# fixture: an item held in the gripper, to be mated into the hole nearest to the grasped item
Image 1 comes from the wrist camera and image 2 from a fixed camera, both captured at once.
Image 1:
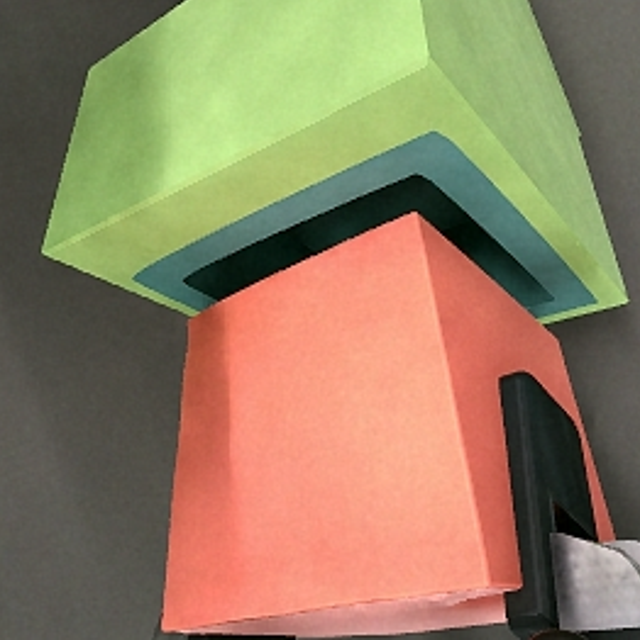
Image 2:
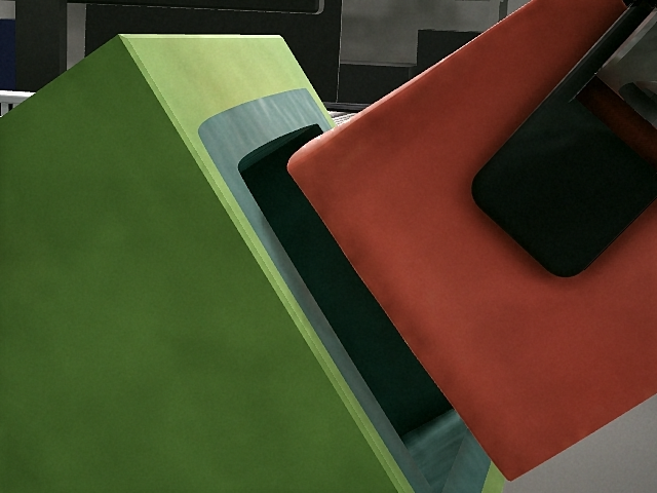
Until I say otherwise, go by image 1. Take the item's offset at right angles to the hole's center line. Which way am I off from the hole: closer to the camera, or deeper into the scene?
Deeper into the scene.

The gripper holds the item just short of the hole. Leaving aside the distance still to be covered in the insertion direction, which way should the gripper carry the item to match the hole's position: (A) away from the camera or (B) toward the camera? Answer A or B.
B

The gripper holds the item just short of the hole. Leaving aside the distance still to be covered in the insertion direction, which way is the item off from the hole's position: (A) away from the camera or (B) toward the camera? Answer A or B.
A

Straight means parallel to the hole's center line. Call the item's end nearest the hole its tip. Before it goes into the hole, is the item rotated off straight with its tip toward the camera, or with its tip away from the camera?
It's rotated with its tip away from the camera.

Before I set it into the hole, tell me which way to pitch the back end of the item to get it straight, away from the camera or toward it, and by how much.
Away from the camera by 5°
